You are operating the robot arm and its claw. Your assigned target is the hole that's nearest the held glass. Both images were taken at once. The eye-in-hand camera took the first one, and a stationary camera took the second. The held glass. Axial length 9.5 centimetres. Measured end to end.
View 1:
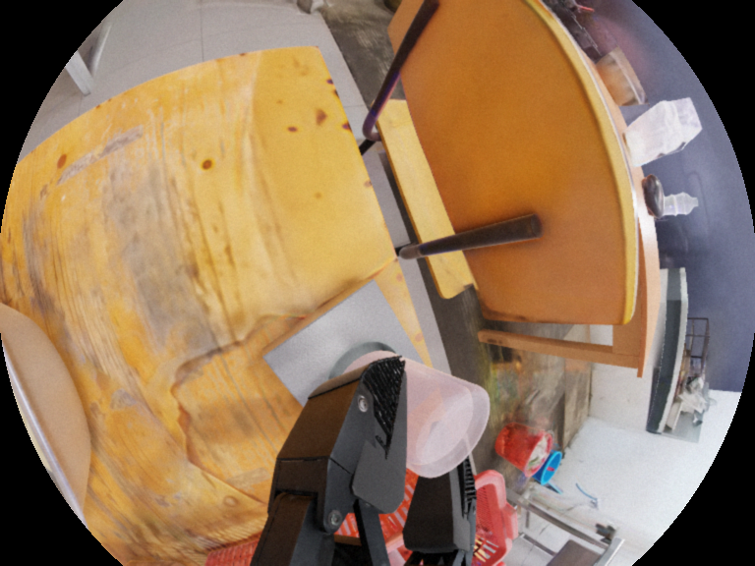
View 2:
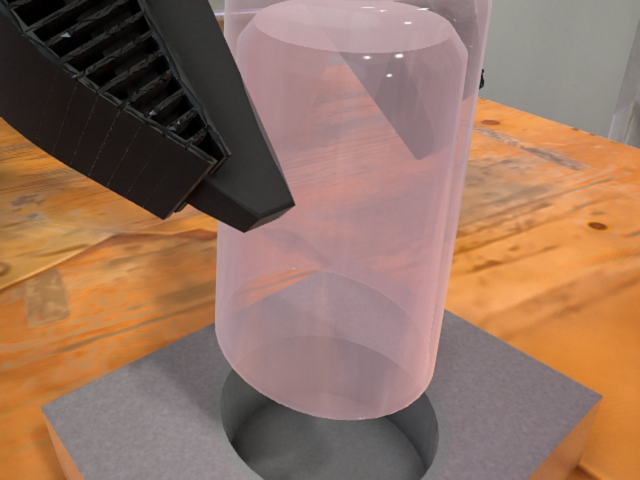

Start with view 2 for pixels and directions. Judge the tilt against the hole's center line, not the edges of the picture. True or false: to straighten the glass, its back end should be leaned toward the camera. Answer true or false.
false
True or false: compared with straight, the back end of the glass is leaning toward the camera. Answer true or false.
true
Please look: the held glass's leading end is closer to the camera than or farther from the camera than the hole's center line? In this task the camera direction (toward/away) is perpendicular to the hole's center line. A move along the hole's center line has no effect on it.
farther
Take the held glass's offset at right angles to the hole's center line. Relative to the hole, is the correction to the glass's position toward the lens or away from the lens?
Toward the lens
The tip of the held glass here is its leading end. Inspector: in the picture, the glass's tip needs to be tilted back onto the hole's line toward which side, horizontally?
Right
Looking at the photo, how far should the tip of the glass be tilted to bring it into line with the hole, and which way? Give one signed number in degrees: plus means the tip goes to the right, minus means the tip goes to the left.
3°
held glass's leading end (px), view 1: (372, 388)
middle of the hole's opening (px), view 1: (365, 377)
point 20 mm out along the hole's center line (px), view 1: (375, 385)
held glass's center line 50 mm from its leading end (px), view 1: (410, 409)
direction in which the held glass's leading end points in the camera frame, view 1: [-0.47, 0.07, 0.88]
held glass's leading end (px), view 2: (322, 333)
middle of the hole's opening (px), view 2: (326, 406)
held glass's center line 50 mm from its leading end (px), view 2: (335, 173)
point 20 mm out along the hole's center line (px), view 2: (326, 354)
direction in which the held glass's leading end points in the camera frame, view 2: [-0.06, 0.84, 0.54]
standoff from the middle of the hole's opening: 24.1 mm
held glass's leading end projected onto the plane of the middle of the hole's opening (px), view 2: (322, 395)
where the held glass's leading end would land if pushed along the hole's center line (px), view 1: (360, 378)
